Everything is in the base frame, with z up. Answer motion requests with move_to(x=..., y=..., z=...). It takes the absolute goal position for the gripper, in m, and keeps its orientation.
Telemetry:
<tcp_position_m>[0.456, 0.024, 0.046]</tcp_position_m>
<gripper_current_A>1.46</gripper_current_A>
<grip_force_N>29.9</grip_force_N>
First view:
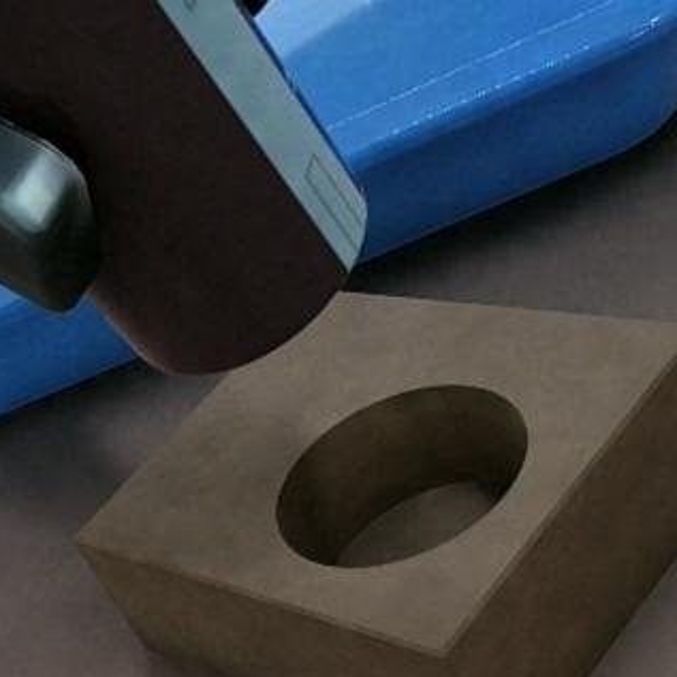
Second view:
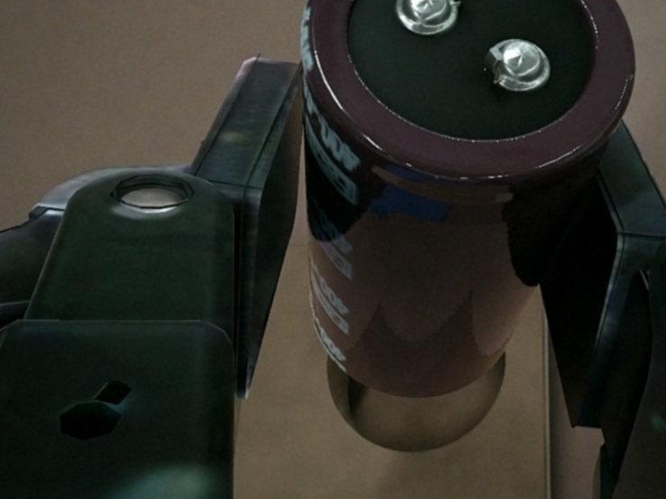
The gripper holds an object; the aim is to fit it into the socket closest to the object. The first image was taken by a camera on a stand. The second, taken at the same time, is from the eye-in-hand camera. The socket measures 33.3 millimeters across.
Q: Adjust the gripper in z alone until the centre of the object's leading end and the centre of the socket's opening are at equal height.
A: move_to(x=0.456, y=0.024, z=0.010)
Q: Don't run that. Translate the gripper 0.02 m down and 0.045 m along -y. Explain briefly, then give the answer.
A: Now at [0.456, 0.024, 0.046]
Move by [0.000, -0.045, -0.020]
x: 0.456 + 0.000 = 0.456
y: 0.024 - 0.045 = -0.021
z: 0.046 - 0.020 = 0.026
=> move_to(x=0.456, y=-0.021, z=0.026)
